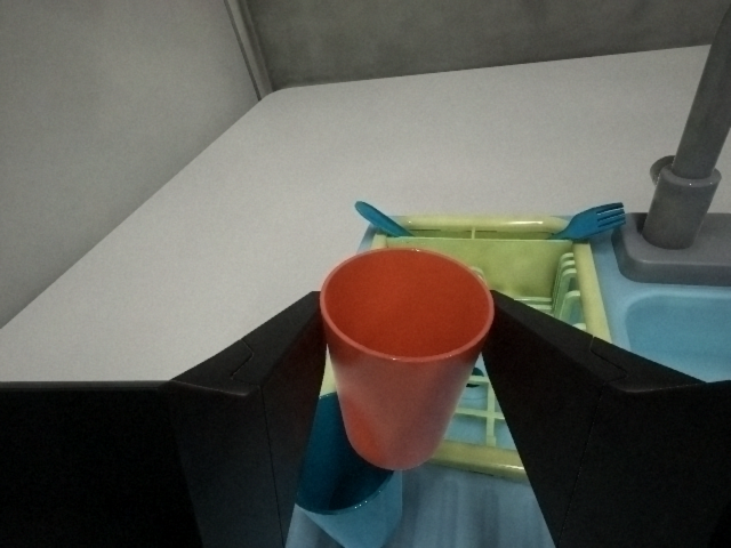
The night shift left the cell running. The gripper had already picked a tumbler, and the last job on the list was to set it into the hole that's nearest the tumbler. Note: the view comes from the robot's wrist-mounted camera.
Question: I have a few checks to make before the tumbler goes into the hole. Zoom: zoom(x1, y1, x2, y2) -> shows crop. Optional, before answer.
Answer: zoom(230, 148, 630, 548)
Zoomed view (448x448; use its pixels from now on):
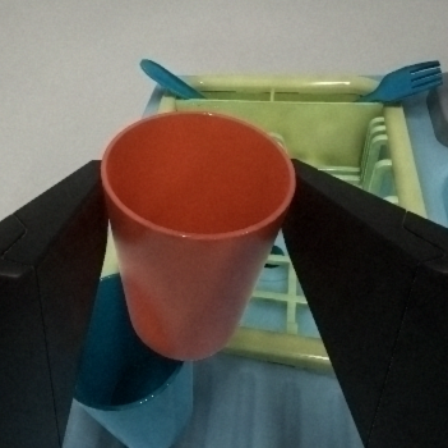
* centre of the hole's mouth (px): (120, 333)
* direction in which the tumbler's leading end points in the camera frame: [-0.01, 0.79, 0.61]
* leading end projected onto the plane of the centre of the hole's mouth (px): (186, 317)
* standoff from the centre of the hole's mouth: 5 mm
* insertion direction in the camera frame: [0.17, 0.75, 0.64]
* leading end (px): (183, 308)
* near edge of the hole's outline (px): (138, 400)
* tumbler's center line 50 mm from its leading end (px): (196, 174)
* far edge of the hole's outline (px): (105, 279)

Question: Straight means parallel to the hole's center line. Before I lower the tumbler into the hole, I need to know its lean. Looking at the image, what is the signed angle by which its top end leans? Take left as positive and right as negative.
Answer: -11°

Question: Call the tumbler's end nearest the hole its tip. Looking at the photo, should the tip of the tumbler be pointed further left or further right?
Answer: It should be pointed further right.
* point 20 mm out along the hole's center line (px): (103, 296)
